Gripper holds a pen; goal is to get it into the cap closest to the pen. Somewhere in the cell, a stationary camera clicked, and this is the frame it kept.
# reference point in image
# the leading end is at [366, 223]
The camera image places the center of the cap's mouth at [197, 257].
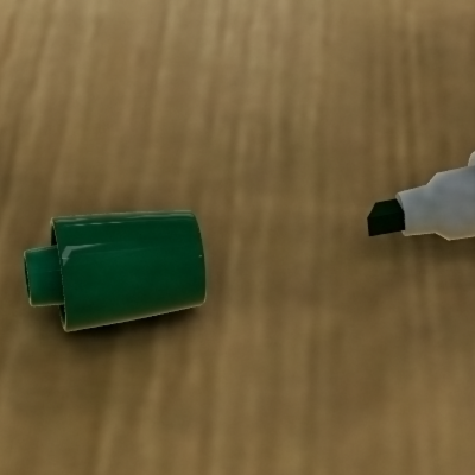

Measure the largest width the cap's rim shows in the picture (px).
83
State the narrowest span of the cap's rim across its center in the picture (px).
12
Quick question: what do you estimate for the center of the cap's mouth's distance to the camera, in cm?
32.3 cm
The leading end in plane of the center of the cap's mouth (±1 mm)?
No
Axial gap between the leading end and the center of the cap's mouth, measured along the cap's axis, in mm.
27.9 mm
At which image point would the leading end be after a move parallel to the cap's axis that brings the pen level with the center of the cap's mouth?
[197, 244]
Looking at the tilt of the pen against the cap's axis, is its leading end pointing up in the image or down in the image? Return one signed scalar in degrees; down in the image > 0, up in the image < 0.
3.3
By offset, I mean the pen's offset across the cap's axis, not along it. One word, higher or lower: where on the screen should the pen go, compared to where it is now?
lower
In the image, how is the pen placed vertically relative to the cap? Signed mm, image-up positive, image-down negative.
+2.1 mm
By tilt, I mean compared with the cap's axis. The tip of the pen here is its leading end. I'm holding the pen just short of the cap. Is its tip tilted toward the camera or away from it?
Away from the camera.
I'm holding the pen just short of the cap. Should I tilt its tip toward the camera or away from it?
Toward the camera.
